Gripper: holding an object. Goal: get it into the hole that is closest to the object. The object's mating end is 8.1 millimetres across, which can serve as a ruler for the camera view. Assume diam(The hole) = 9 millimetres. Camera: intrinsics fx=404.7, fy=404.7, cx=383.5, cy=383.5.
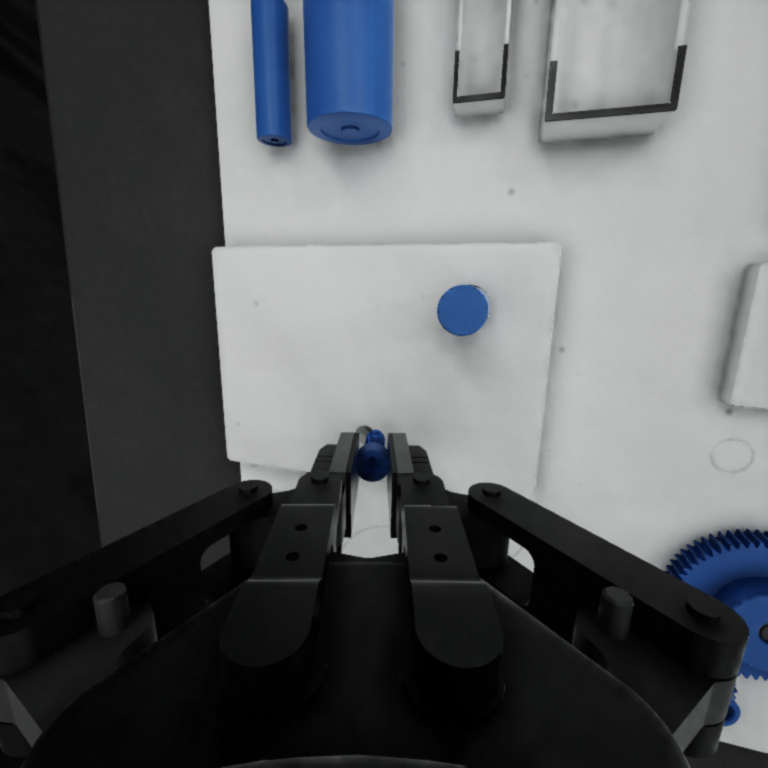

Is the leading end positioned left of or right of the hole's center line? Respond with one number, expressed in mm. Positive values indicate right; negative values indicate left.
+8
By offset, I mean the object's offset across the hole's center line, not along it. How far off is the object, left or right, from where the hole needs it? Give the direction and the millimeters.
8 mm right
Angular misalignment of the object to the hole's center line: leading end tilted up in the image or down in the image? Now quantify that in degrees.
0 degrees
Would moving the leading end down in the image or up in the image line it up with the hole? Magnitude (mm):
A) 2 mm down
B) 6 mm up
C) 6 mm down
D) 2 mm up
A
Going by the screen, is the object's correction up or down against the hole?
The correction is down on the screen.
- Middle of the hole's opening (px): [364, 435]
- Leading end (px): [375, 438]
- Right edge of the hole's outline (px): [374, 435]
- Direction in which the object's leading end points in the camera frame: [0.02, -0.23, 0.97]
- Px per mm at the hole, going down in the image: 2.1
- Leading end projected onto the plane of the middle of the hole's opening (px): [381, 431]
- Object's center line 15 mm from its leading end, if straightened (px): [364, 451]
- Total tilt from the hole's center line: 14 degrees
